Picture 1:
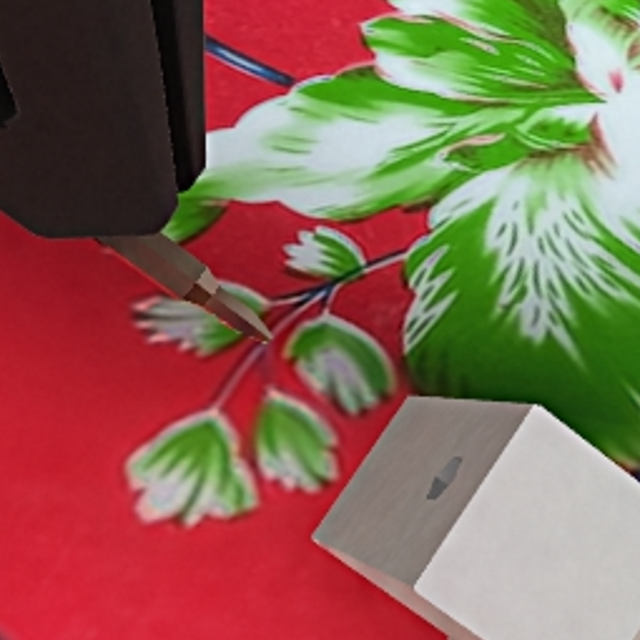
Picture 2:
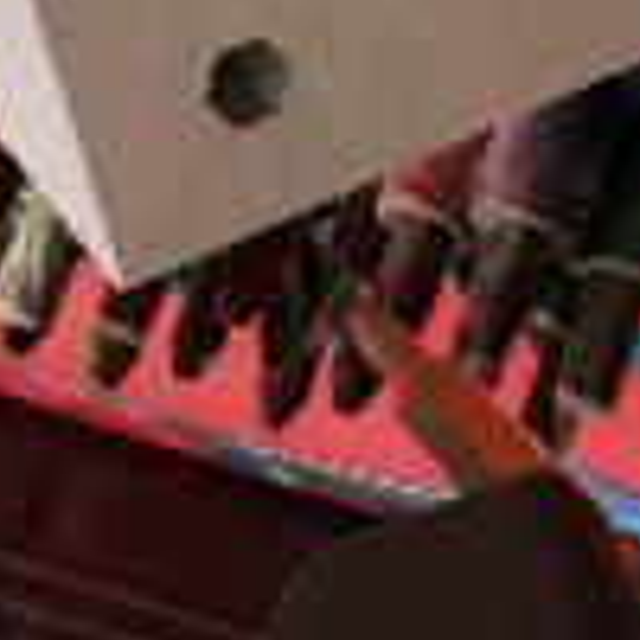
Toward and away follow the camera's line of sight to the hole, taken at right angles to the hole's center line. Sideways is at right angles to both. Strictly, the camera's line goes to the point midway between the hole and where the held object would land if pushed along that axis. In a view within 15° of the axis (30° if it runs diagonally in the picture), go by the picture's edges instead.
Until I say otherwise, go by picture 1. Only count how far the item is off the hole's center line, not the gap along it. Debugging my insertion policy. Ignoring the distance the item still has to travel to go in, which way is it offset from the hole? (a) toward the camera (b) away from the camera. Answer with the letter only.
a
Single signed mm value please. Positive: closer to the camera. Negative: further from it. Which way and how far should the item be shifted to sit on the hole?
-4
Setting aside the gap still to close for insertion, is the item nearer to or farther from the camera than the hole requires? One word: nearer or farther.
nearer
